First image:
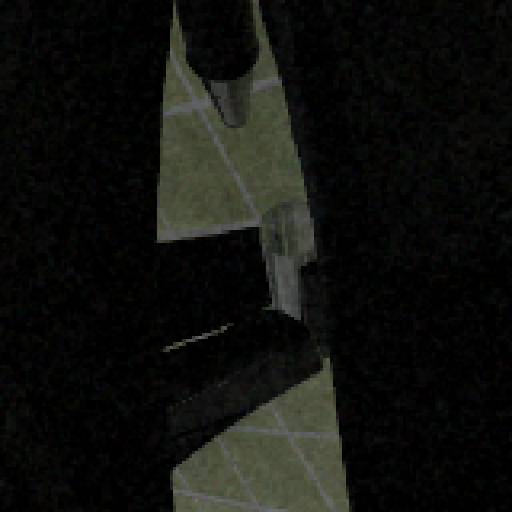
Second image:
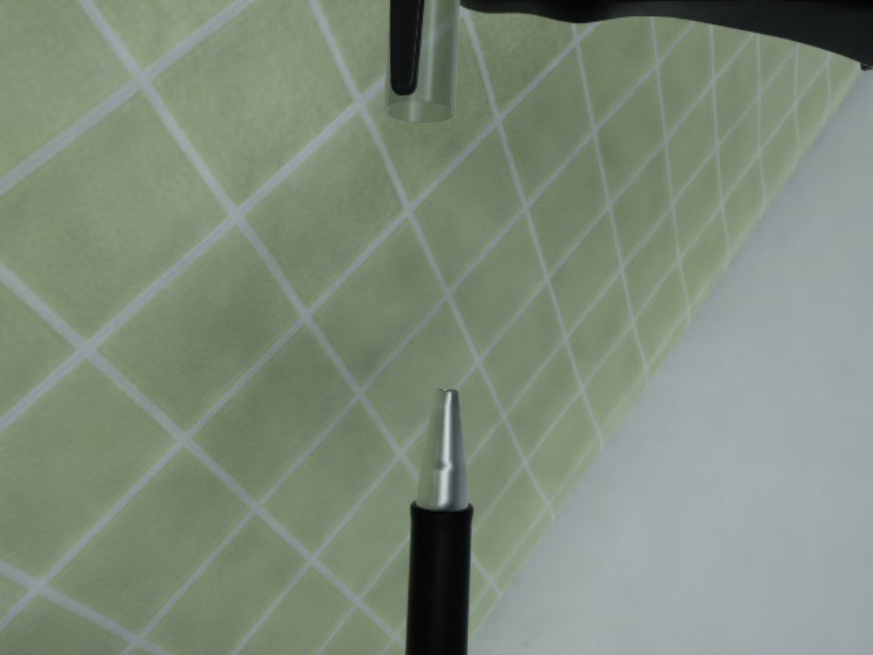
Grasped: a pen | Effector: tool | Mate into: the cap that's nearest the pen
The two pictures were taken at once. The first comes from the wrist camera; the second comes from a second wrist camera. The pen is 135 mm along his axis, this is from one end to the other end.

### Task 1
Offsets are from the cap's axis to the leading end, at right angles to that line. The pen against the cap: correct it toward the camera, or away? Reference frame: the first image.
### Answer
away
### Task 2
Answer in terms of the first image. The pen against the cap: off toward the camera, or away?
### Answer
toward the camera
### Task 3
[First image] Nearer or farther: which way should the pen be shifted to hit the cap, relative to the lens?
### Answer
Farther
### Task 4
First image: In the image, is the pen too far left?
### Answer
Yes
